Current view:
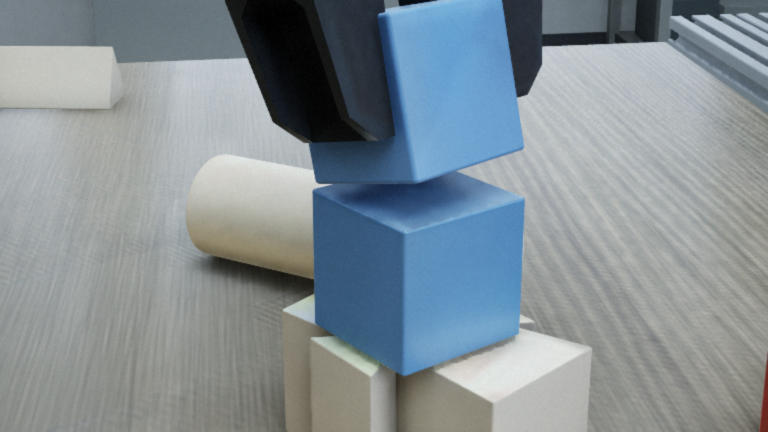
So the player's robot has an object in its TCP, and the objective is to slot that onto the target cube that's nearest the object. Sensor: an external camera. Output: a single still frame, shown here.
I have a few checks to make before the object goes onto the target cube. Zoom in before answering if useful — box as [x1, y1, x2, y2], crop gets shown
[310, 0, 660, 350]
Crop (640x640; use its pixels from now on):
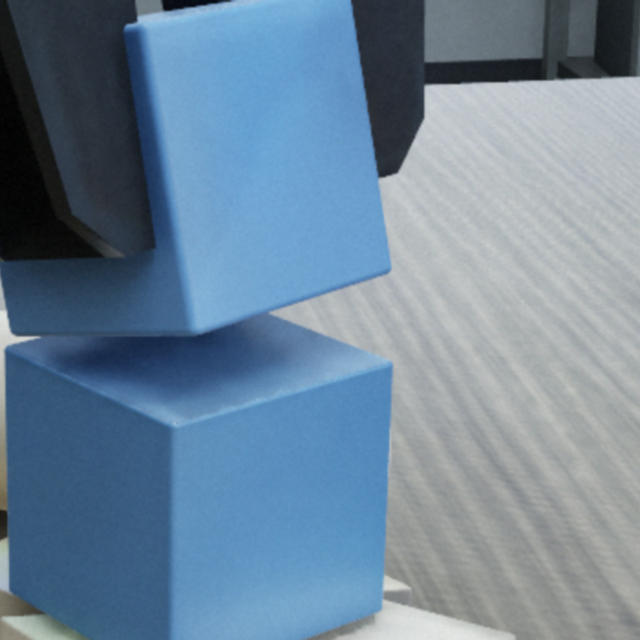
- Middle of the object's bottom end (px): [201, 305]
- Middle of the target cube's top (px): [196, 351]
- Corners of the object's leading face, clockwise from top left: [6, 337], [205, 278], [397, 272], [196, 337]
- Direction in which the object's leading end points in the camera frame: [0.17, 0.97, 0.17]
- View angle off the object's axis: 81.8 deg
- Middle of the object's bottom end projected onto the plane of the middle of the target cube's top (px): [201, 350]
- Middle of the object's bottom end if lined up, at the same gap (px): [196, 305]

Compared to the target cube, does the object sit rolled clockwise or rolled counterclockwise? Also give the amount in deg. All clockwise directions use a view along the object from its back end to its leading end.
6.1 deg counterclockwise

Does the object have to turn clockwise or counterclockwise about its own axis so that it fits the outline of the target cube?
Clockwise

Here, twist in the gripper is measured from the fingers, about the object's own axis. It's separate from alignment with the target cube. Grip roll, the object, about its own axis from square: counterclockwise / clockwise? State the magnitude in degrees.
1.2 deg counterclockwise

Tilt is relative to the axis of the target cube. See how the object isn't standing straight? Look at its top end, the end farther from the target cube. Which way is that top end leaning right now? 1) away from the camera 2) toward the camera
1

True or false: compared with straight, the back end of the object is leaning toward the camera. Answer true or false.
false

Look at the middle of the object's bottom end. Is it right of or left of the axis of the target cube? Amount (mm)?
0 mm

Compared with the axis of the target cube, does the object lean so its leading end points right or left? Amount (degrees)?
9.4 deg right

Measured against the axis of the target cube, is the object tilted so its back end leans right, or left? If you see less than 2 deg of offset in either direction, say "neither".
Left
